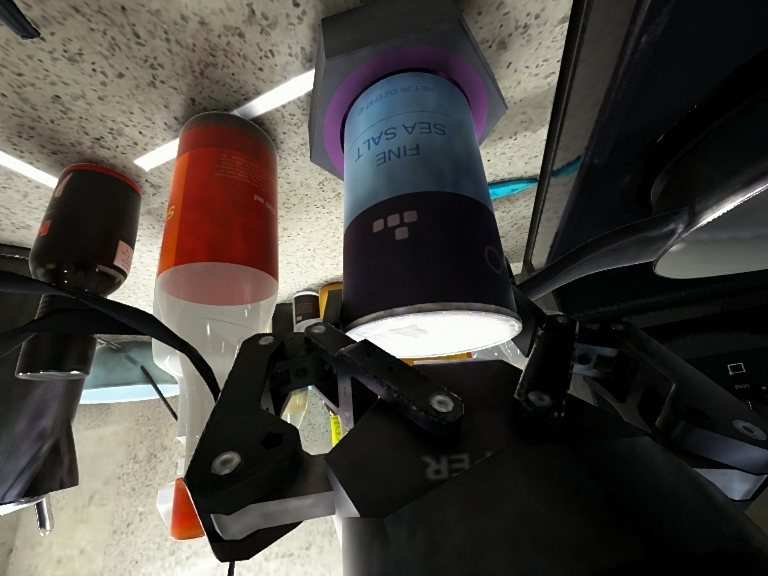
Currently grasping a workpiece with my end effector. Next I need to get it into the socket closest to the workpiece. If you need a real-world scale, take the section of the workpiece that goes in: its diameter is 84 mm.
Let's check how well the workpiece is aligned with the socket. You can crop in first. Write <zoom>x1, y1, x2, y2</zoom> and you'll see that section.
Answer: <zoom>190, 0, 610, 420</zoom>
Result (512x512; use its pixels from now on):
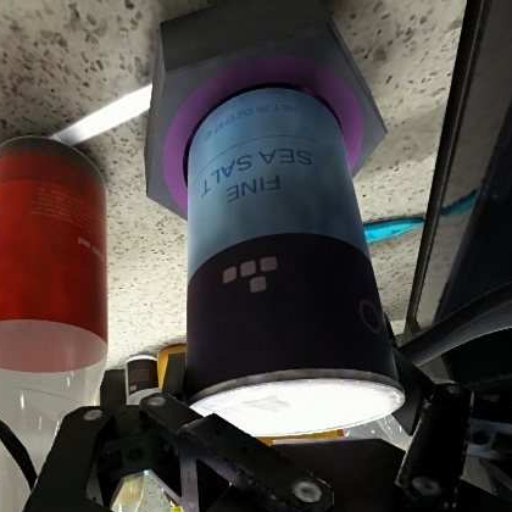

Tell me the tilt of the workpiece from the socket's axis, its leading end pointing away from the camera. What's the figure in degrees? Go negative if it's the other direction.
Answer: 2

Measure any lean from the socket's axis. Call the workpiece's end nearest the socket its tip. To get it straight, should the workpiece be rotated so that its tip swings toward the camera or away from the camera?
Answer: Toward the camera
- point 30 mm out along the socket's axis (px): [272, 207]
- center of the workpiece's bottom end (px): [265, 168]

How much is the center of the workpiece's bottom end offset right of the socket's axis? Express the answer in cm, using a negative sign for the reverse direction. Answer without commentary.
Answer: 0.12

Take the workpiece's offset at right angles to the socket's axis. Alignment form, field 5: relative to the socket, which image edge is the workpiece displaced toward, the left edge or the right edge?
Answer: Right edge
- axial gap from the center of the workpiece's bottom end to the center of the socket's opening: 0.41 cm
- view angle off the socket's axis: 42°
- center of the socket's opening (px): [262, 166]

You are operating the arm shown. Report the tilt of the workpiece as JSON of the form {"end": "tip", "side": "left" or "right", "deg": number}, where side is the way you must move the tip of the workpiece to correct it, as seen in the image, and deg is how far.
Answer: {"end": "tip", "side": "left", "deg": 5}

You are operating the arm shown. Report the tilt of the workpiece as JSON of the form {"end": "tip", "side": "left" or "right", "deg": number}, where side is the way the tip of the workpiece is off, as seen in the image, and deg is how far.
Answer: {"end": "tip", "side": "right", "deg": 5}
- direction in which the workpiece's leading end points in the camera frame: [-0.05, -0.92, 0.40]
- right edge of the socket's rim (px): [342, 140]
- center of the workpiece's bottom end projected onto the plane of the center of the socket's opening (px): [263, 163]
